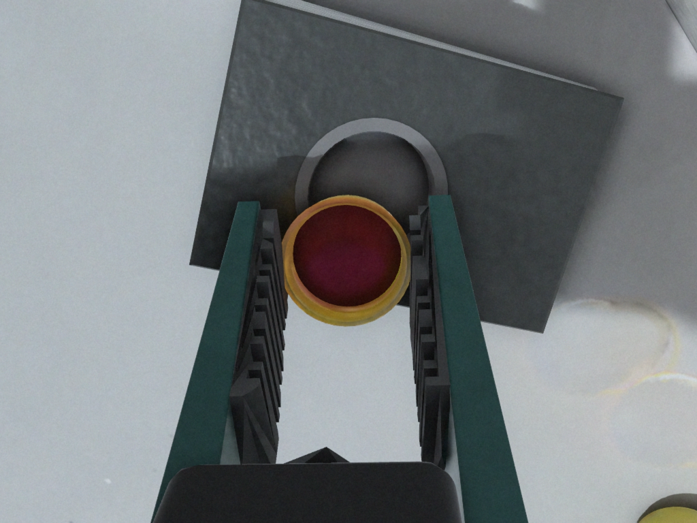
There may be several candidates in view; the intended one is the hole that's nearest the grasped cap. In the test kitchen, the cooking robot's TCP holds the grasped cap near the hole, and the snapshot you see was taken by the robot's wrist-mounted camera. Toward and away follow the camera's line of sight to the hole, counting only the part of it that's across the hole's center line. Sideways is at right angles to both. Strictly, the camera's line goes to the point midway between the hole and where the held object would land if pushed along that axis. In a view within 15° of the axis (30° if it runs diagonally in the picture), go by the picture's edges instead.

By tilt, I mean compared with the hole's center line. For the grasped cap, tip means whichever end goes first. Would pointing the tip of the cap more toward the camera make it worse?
No

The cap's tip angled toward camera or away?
away

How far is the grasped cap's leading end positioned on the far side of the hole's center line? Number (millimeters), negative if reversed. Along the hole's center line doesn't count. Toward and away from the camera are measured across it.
6.6

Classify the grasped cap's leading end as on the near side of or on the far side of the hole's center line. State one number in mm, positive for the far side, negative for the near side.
6.6

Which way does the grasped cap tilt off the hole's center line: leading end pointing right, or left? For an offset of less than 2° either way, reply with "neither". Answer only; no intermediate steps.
right

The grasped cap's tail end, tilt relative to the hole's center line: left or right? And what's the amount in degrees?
left, 7°

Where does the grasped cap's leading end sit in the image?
(347, 251)

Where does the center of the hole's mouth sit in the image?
(372, 196)

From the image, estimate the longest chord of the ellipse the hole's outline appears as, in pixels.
130 px

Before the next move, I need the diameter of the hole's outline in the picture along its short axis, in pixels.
124 px

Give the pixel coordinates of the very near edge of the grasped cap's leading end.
(318, 201)

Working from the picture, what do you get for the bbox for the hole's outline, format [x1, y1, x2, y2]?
[308, 131, 435, 258]

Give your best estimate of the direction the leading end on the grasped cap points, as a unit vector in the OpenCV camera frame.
[0.04, -0.25, 0.97]

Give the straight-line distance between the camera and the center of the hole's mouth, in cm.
15.4 cm

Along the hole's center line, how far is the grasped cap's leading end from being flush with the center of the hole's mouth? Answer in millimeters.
4.0 mm

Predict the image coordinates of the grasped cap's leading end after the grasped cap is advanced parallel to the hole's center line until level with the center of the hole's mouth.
(345, 246)
